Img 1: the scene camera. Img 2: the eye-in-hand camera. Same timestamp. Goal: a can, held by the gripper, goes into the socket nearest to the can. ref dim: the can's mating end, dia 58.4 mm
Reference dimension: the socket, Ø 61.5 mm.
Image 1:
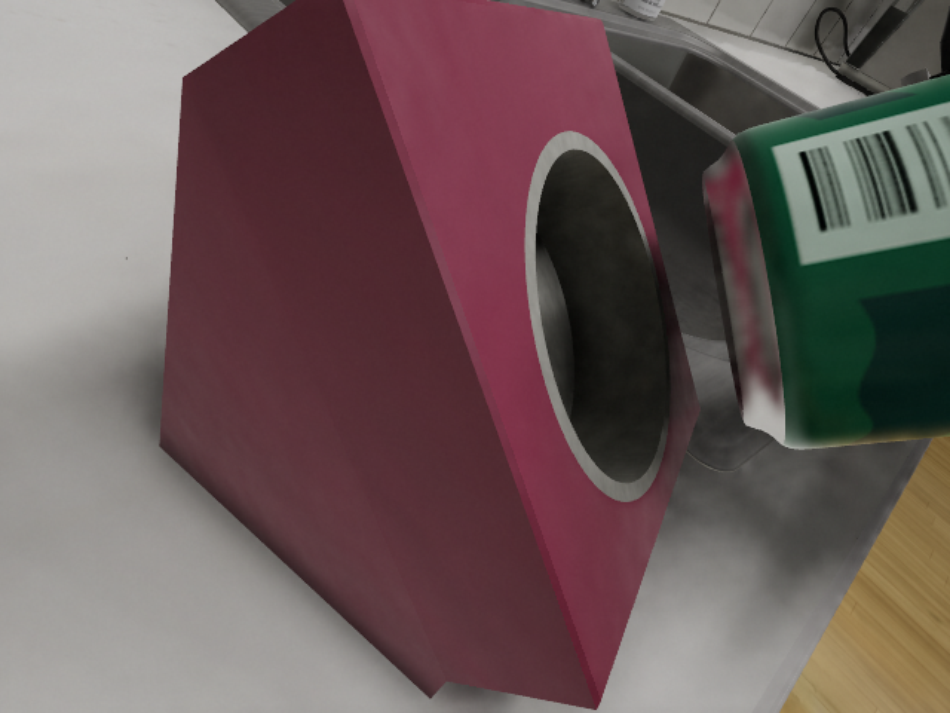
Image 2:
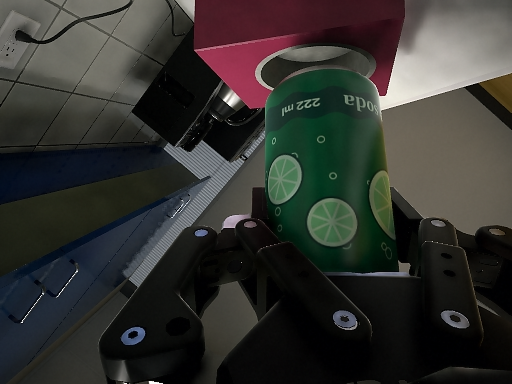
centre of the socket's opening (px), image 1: (614, 315)
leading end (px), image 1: (721, 299)
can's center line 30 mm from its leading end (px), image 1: (907, 266)
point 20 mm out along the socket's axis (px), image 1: (727, 294)
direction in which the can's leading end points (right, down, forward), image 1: [-0.92, 0.16, 0.36]
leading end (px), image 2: (319, 93)
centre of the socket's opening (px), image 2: (313, 73)
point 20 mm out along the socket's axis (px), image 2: (314, 107)
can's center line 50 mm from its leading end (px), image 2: (324, 182)
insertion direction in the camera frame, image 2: [0.01, -1.00, 0.08]
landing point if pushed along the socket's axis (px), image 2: (319, 63)
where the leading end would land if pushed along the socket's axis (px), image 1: (636, 314)
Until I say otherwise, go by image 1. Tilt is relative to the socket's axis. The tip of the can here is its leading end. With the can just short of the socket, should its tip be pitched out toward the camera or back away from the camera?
Back away from the camera
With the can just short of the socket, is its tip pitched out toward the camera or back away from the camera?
Out toward the camera
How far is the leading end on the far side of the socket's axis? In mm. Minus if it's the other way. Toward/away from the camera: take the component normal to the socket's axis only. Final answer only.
13.1
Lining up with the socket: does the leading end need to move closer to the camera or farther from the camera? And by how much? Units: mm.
closer, 13.1 mm
